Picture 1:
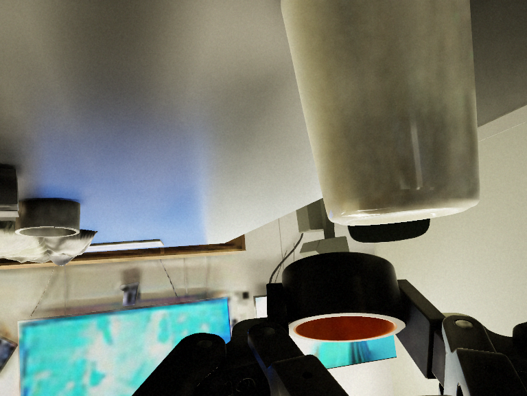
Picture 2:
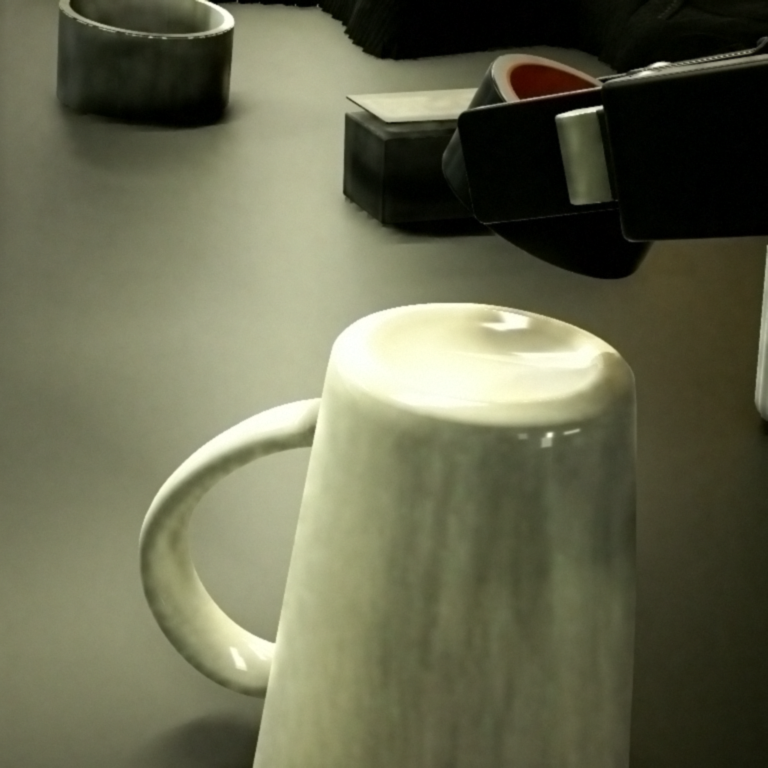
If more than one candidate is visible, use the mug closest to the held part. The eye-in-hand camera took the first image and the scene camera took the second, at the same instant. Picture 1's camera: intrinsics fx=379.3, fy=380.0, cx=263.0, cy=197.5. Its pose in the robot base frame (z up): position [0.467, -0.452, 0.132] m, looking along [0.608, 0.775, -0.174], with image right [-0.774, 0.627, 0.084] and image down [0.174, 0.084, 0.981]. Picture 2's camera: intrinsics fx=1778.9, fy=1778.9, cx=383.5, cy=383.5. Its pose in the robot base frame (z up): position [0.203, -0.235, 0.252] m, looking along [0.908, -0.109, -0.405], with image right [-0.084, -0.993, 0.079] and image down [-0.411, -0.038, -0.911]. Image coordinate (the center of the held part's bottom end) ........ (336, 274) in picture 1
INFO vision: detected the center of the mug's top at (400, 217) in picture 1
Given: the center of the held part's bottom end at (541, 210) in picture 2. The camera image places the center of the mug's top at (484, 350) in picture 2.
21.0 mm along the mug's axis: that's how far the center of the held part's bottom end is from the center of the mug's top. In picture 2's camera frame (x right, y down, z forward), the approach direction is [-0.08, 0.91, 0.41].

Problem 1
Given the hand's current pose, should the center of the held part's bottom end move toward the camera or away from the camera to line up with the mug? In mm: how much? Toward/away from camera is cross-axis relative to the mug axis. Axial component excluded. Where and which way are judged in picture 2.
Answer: 27.5 mm toward
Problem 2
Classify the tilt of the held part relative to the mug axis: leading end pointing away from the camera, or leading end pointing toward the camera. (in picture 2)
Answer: Away
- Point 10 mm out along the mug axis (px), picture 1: (403, 241)
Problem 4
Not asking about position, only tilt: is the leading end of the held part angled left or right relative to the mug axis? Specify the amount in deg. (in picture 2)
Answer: 22 deg left
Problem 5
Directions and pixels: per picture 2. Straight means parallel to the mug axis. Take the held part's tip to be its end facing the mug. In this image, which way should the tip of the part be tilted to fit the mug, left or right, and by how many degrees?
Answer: Right, 22 degrees
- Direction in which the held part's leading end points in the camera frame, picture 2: [-0.44, 0.75, 0.49]
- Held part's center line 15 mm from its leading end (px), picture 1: (340, 309)
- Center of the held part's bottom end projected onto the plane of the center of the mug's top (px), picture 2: (529, 305)
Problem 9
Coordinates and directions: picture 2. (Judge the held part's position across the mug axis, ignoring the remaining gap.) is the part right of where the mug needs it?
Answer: yes
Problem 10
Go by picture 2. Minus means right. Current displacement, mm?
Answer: -8.1 mm
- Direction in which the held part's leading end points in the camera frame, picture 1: [0.01, -0.84, 0.54]
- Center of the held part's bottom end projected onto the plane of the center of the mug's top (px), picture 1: (331, 224)
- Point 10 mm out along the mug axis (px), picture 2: (489, 303)
